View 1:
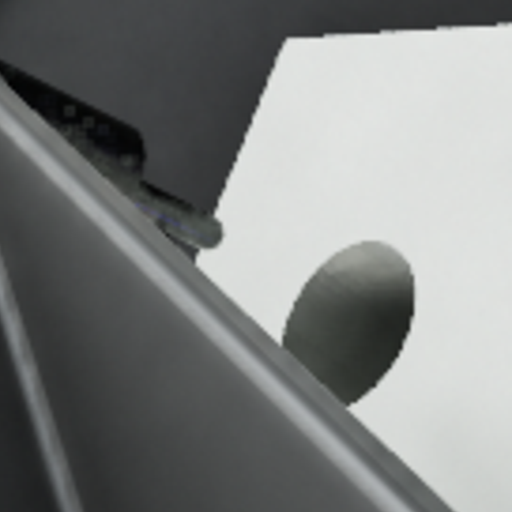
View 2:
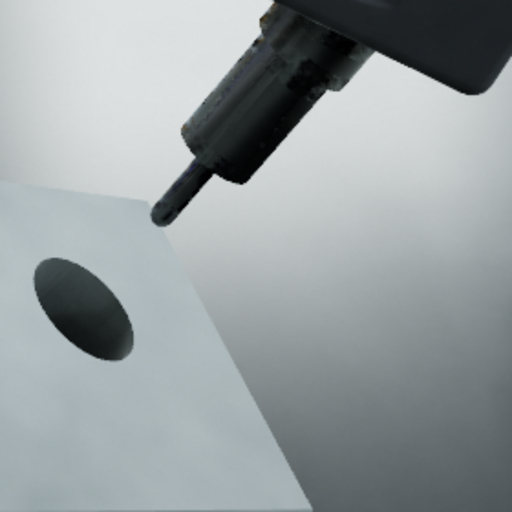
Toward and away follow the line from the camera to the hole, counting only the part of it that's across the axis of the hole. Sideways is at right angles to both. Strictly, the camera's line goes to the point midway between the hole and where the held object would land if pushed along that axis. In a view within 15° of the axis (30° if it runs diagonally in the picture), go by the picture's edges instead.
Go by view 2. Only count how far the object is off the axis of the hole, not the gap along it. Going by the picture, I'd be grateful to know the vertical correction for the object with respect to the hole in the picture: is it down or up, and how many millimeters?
Down, 1.3 mm
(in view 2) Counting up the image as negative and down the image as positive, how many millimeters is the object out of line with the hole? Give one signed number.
-1.3 mm
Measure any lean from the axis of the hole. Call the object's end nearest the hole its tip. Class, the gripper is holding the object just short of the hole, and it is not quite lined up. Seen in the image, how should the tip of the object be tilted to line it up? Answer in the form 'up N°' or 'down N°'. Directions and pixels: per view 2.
up 5.3°
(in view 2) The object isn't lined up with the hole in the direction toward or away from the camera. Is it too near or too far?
Too near
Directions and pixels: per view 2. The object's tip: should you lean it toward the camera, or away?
away
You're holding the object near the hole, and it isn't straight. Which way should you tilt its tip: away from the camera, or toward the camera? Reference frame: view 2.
away
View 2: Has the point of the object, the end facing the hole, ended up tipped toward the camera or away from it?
Toward the camera
